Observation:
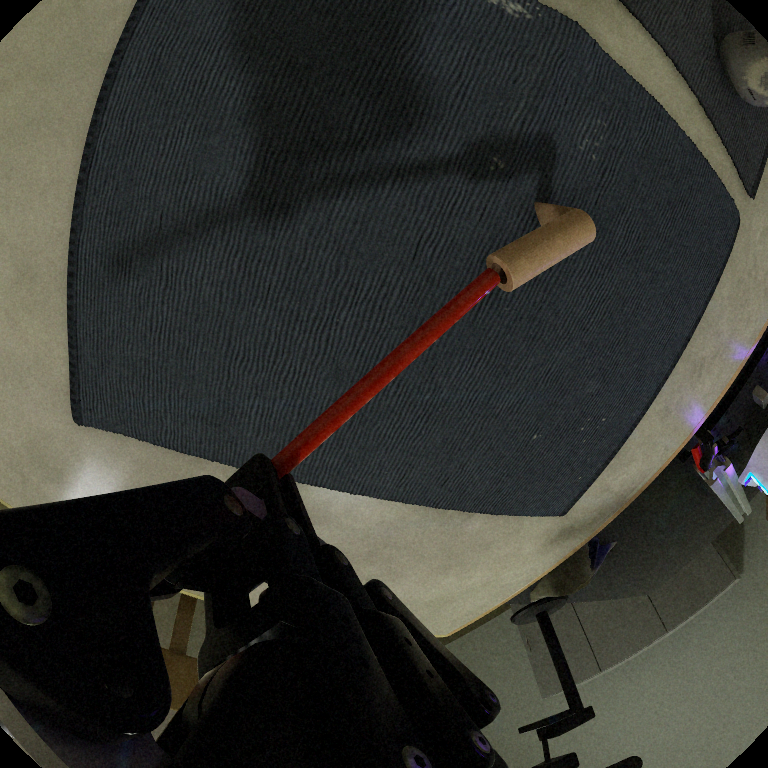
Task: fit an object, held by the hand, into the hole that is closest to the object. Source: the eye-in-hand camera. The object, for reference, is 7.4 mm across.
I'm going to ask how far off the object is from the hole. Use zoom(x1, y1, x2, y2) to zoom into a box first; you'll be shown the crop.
zoom(420, 230, 520, 330)
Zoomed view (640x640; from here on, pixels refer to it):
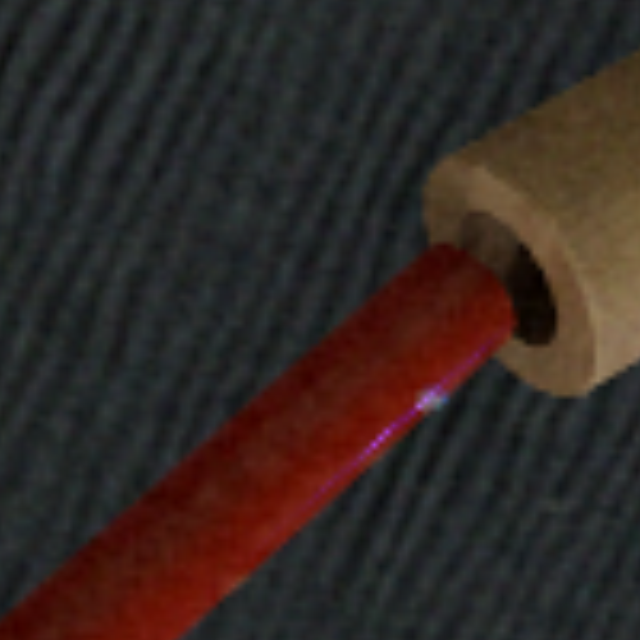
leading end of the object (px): [468, 293]
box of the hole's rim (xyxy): [458, 210, 558, 347]
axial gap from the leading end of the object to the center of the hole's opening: 2.6 mm
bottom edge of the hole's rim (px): [547, 346]
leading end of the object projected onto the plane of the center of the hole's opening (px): [500, 274]
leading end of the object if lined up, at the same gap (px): [475, 298]
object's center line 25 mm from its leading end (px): [187, 541]
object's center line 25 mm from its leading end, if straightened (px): [132, 495]
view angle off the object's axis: 58 degrees
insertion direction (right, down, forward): [0.84, -0.54, 0.02]
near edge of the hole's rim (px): [537, 262]
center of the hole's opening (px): [507, 279]
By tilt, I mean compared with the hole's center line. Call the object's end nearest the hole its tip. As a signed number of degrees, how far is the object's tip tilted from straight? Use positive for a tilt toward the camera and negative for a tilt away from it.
-7°
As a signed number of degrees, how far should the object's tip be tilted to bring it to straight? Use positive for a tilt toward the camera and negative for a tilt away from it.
+7°
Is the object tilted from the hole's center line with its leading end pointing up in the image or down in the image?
up
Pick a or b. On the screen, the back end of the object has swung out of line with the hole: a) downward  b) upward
a
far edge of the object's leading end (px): [442, 310]
